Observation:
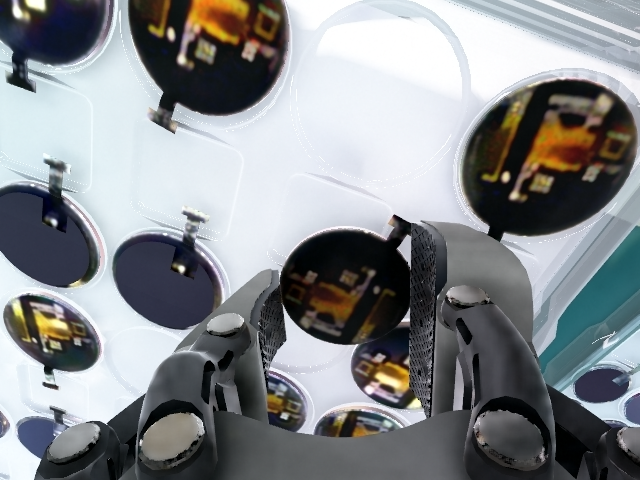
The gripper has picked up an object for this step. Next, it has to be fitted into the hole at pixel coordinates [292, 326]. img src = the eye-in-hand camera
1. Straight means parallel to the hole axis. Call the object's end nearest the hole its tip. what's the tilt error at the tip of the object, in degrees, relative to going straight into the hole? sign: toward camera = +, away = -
-4.6°

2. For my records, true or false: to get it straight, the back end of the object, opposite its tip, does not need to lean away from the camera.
False

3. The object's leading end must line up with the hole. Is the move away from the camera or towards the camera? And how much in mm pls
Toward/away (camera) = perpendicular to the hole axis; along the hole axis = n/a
27 mm away

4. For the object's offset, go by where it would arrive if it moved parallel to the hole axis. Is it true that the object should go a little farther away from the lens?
Yes

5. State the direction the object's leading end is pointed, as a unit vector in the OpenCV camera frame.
[0.07, -0.39, 0.92]

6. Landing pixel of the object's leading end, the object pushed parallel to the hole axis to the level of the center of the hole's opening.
(346,280)

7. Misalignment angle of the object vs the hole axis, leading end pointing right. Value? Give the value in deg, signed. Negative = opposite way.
-2.9

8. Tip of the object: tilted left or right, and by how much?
Left by 2.9°

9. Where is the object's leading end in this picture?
(345,286)
